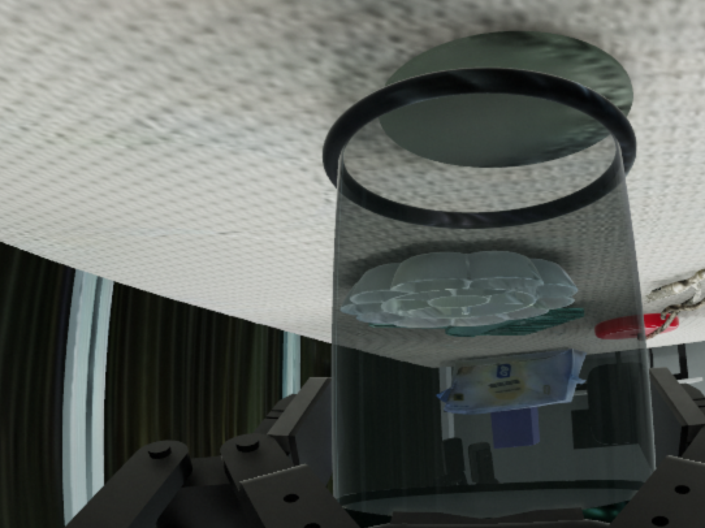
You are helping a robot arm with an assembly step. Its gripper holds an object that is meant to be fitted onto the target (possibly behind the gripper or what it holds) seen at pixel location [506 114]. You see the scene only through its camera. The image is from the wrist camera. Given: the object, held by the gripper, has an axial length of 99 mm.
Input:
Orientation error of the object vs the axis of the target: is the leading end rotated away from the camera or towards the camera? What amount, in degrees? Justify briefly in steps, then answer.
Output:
If it were straight, the object would be seen about 64° from end-on
It's seen about 61° from end-on
Its rear end leans 64 - 61 = 3° towards the camera, so its leading end points away from the camera
=> away, 3 deg
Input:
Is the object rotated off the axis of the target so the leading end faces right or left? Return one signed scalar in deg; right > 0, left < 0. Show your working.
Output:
Leading end at (478, 156)
50 mm back along its center line: (486, 324)
If it were straight, that would be at (488, 326)
The difference has a component of 1.7 px left
At about 3.77 px/mm, that's 1.7 / 3.77 = 0.5 mm
Its rear end leans asin(0.5 / 50) = 1° that way, so its leading end points right
=> 1
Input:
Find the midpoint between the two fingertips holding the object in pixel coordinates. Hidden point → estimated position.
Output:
(488, 402)
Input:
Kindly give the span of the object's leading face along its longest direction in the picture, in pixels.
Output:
302 px
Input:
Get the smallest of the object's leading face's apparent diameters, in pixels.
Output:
151 px
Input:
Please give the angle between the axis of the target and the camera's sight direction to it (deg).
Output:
60 deg
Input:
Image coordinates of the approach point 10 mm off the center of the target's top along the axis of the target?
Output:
(509, 143)
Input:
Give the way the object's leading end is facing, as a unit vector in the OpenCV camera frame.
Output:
[-0.04, -0.94, 0.34]
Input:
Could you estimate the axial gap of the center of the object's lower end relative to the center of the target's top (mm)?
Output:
13.4 mm
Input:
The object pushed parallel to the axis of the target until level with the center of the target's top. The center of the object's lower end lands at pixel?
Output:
(476, 116)
